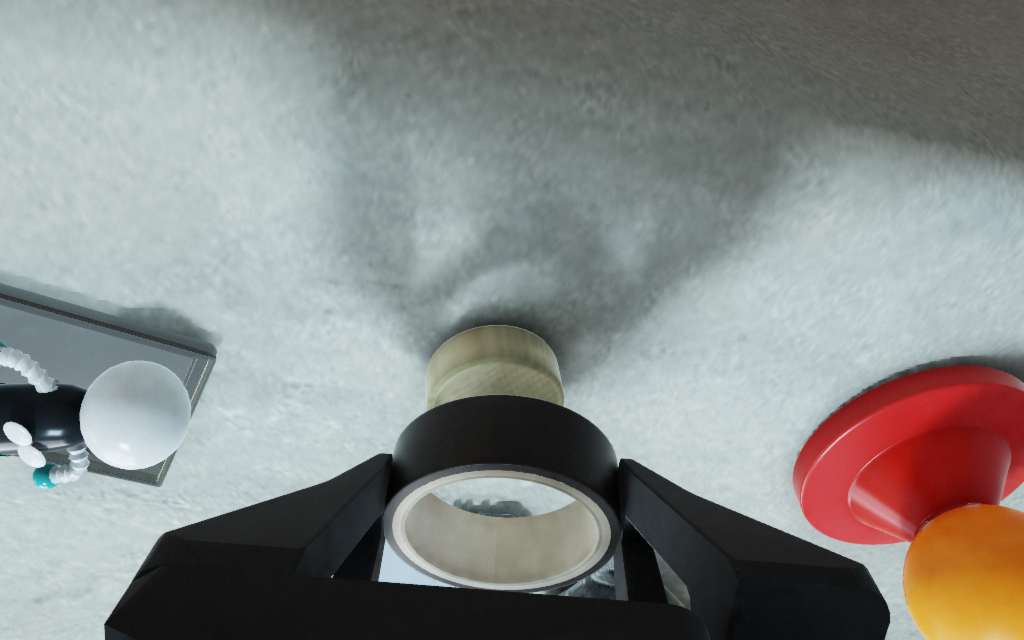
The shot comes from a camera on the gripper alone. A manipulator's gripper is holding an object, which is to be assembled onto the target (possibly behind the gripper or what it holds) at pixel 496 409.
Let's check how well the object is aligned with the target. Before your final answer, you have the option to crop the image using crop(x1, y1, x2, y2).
crop(330, 290, 660, 620)
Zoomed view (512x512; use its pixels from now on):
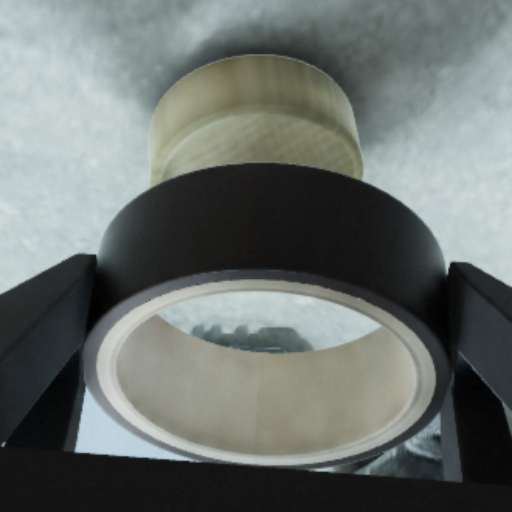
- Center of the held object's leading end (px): (271, 274)
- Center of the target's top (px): (258, 185)
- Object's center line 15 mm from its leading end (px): (266, 367)
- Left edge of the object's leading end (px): (100, 276)
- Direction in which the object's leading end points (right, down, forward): [0.04, -0.70, 0.72]
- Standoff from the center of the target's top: 17.0 mm
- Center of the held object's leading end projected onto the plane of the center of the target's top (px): (259, 186)
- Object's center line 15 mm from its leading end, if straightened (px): (283, 363)
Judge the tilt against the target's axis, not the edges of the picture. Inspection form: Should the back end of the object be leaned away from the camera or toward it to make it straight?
The back end should be leaned 3° toward the camera.
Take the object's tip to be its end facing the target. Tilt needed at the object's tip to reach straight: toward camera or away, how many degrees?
Away, 3°
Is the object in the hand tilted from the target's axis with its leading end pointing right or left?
Right
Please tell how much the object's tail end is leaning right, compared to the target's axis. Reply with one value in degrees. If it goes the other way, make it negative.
-9
